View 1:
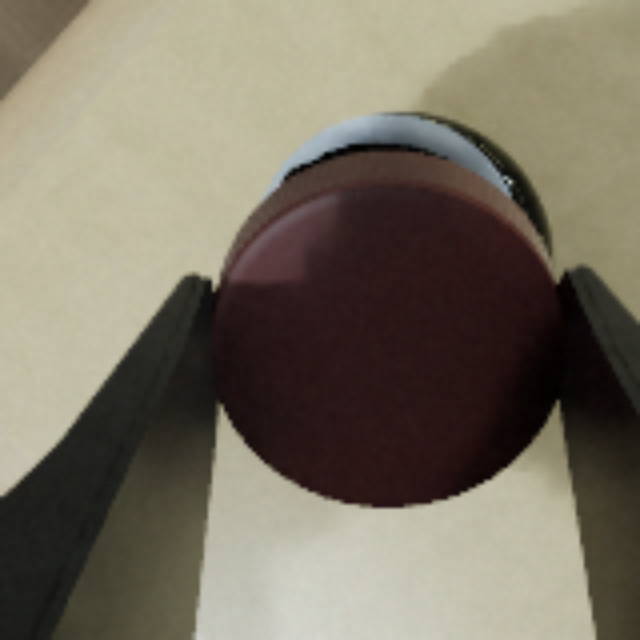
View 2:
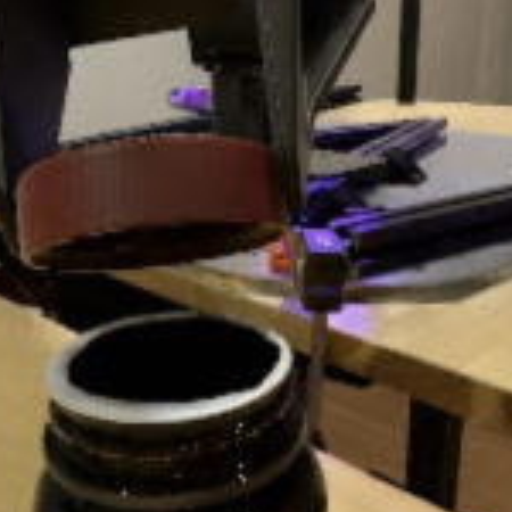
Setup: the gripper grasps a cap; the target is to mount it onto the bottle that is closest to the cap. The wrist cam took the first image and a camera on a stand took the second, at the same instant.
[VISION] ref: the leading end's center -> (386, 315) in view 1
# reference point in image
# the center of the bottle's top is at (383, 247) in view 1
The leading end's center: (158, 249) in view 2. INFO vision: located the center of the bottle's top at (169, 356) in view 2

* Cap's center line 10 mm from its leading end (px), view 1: (387, 350)
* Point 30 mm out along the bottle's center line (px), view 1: (352, 223)
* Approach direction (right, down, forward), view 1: [0.16, 0.06, 0.98]
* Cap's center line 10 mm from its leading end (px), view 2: (151, 185)
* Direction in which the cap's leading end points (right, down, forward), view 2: [0.12, 0.99, -0.06]
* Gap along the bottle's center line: 14 mm
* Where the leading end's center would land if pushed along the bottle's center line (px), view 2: (165, 331)
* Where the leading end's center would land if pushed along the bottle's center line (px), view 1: (396, 318)

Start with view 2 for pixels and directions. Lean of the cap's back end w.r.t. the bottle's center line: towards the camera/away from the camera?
Away

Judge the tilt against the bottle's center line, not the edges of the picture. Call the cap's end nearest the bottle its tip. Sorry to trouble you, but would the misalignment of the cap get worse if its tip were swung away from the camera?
No

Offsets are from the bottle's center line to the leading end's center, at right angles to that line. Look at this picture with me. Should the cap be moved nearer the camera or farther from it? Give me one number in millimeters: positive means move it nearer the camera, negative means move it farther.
+9 mm

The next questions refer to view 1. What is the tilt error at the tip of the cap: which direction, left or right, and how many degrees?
Left, 6.0°

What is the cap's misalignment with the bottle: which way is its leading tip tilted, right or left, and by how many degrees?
Left, 6.0 degrees
